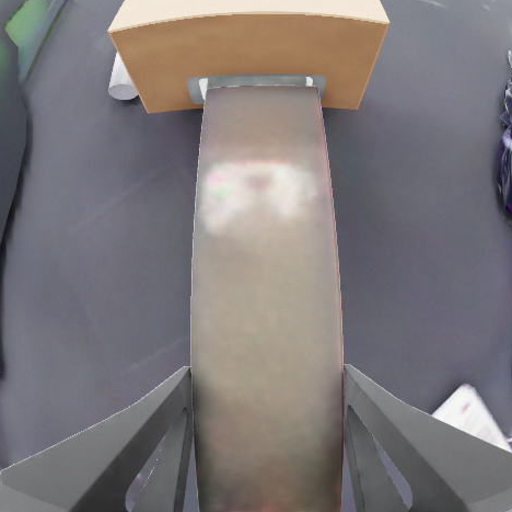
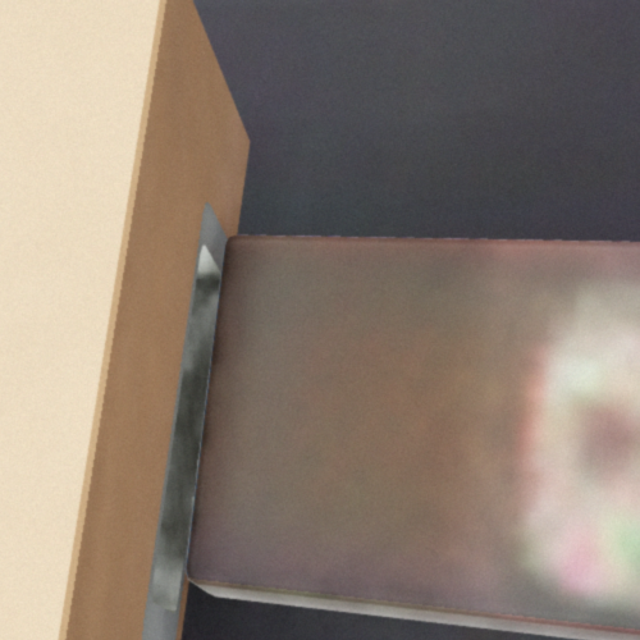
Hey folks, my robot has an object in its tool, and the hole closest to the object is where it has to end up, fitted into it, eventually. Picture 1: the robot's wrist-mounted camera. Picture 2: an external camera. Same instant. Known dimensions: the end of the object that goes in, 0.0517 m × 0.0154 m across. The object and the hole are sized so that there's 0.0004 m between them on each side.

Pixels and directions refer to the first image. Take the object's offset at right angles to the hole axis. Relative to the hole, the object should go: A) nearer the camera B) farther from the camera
A

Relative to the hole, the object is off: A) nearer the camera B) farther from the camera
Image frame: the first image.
B

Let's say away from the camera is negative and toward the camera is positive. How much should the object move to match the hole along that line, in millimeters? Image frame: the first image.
+1.9 mm

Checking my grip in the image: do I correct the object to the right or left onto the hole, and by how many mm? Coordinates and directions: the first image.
Left, 3.1 mm

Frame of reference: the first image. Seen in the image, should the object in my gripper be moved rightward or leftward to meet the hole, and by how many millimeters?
Leftward, 3.1 mm
